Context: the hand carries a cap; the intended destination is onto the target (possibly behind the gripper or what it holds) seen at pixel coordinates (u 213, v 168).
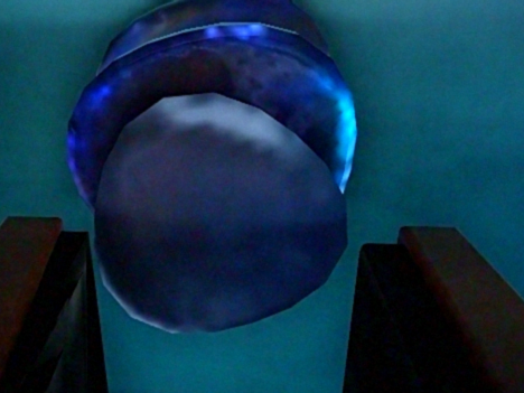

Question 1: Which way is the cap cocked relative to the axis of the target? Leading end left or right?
Left

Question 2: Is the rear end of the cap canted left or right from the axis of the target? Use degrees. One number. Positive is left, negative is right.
-2

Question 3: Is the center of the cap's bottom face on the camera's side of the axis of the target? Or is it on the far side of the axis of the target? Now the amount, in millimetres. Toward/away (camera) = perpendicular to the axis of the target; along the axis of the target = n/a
3.4 mm to the far side

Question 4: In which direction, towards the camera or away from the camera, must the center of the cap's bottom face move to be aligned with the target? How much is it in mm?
3.4 mm towards

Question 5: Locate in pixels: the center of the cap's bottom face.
(213,219)

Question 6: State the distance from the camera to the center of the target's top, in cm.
6.5 cm

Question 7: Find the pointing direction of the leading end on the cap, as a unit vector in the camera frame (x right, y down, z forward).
[0.03, -0.43, 0.90]

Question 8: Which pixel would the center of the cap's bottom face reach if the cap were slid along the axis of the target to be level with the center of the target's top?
(214,207)

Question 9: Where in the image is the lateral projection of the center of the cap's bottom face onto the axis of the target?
(213,179)
